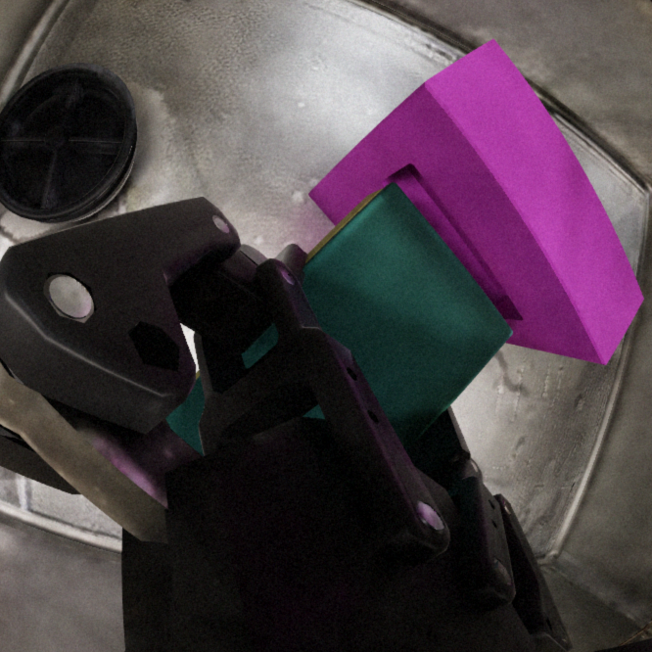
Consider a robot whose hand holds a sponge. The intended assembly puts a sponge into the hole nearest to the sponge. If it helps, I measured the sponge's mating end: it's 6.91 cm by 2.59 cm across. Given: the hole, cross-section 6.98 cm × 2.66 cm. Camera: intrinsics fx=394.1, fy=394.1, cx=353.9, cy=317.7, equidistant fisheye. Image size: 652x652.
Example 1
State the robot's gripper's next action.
Tilt the sponge's rear end 6° closer to the camera, pivoting on its leading end. Shift the sponge 2 mm farther from the camera. Then slide it straight in.
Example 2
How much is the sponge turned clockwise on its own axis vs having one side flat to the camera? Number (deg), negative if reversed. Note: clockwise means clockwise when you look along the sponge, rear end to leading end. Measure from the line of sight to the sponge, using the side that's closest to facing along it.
+21
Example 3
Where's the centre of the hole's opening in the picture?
(454, 249)
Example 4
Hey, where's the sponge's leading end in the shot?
(444, 260)
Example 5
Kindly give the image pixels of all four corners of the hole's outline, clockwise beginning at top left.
(379, 181), (411, 162), (525, 321), (483, 315)
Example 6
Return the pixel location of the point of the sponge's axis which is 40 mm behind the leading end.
(366, 343)
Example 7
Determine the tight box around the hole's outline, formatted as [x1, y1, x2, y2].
[379, 162, 525, 321]
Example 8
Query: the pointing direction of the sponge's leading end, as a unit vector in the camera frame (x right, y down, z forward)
[0.69, -0.72, 0.07]
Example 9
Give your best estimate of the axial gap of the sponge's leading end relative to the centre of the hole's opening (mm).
6 mm
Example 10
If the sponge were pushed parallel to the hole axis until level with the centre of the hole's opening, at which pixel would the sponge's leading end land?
(455, 248)
